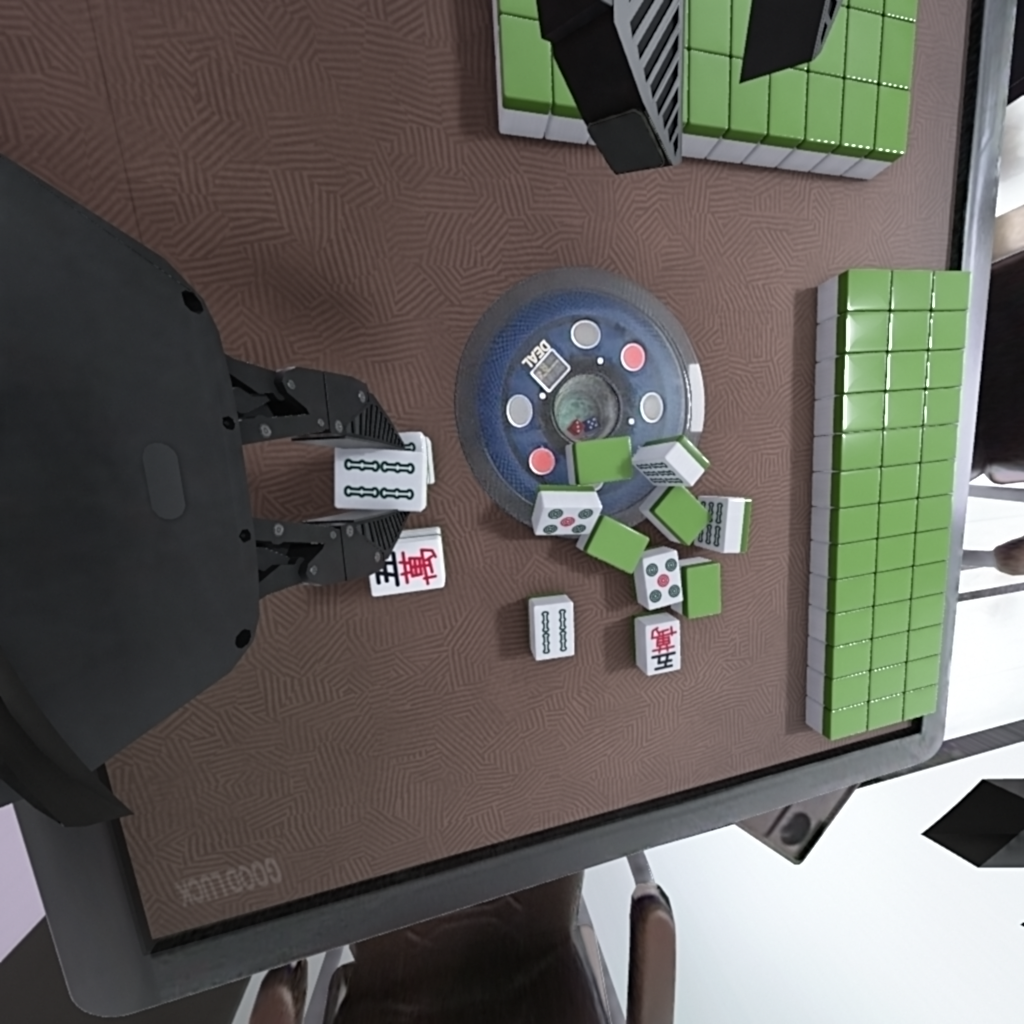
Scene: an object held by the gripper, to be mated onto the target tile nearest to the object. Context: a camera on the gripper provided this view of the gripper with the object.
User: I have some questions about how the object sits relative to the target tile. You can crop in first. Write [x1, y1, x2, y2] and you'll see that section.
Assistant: [290, 390, 470, 570]
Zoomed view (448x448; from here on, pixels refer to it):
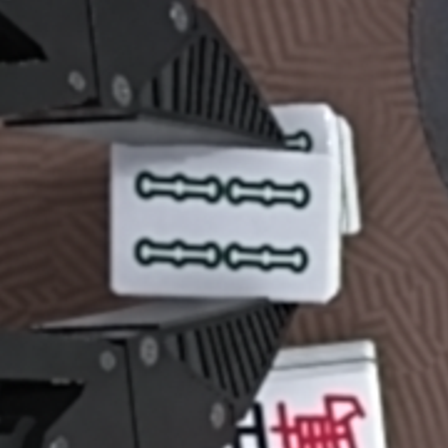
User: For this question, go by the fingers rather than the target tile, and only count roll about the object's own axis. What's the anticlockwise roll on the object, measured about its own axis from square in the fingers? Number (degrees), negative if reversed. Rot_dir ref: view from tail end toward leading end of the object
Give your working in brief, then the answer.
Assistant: Across its leading end, its midline runs from [245, 290] to [247, 155]
Square in the fingers, that would run from [252, 290] to [240, 155]
So it's rolled about 6° clockwise
=> -6
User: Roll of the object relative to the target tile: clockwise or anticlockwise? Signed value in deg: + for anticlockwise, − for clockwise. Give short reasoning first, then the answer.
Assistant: Across its leading end, its midline runs from [245, 290] to [247, 155]
Matched to the target tile, that would run from [253, 290] to [239, 155]
So it's rolled about 7° clockwise
=> -7
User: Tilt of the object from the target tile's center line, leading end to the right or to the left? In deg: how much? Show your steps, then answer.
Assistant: Leading end at [246, 223]
20 mm back along its center line: [228, 223]
If it were straight, that would be at [228, 223]
The difference has a component of 0.3 px to the right
At about 4.38 px/mm, that's 0.3 / 4.38 = 0.1 mm
Its tail end leans asin(0.1 / 20) = 0° that way
=> 0°
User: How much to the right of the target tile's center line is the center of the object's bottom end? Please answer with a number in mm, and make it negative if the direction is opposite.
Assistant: +1.7
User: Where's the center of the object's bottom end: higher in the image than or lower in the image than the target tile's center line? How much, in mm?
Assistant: Lower, 13.0 mm
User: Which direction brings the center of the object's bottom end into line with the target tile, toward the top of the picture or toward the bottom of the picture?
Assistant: Up
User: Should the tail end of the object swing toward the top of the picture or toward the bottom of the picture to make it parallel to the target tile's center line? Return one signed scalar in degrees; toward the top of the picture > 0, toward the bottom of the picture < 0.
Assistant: 0
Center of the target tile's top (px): [240, 174]
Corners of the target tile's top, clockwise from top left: [132, 109], [329, 103], [341, 235], [148, 247]
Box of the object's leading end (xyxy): [145, 148, 344, 294]
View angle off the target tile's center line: 13°
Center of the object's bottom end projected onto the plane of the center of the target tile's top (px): [248, 223]
